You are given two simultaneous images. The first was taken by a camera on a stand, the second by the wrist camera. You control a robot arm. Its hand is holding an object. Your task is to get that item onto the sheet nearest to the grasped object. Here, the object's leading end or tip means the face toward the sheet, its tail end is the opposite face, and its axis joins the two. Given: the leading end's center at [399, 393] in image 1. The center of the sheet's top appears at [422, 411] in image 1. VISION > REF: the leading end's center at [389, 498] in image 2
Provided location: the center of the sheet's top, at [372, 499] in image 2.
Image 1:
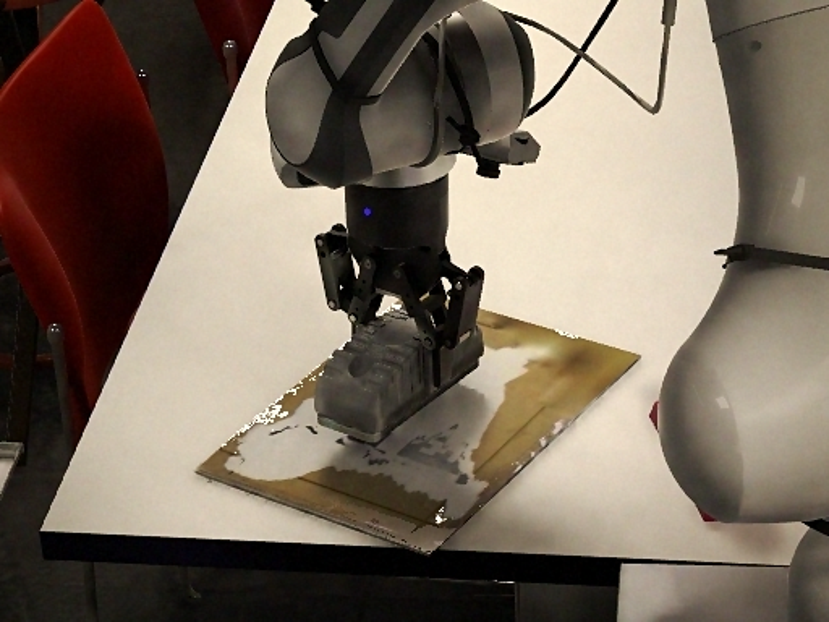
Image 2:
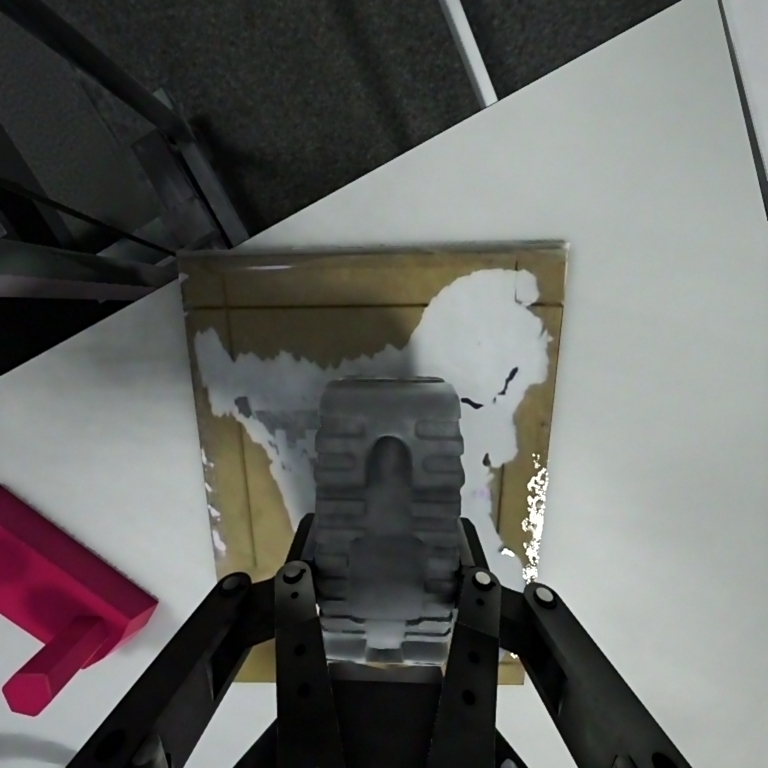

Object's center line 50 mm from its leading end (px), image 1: [397, 335]
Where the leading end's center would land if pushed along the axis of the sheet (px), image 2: [389, 480]
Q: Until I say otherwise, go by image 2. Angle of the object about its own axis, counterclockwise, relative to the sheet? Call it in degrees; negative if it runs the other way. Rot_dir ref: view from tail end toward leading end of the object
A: -1
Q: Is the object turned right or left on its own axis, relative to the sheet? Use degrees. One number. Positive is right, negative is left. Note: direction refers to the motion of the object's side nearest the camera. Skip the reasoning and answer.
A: 1
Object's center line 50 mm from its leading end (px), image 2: [389, 577]
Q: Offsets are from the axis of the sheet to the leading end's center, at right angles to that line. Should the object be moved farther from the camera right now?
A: Yes
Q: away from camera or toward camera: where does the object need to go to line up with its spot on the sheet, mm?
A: away from camera, 13 mm
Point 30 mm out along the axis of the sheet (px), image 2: [368, 531]
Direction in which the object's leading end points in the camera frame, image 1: [0.02, 0.88, 0.48]
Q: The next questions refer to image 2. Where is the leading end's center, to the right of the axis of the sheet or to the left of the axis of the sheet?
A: Right
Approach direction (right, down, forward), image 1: [0.05, 0.85, 0.53]
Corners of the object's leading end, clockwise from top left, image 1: [313, 423], [423, 345], [482, 364], [374, 445]
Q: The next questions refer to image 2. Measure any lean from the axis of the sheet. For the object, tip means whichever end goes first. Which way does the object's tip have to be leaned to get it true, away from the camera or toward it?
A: Away
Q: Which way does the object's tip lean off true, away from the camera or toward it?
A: Toward
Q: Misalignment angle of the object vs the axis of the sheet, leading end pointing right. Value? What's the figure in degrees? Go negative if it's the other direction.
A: -1
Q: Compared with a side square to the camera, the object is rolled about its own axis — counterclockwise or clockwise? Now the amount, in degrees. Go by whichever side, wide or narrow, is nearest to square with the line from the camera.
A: Clockwise, 1°
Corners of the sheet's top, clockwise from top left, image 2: [169, 246], [573, 240], [525, 689], [228, 683]
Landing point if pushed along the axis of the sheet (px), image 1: [401, 415]
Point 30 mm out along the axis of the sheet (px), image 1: [420, 377]
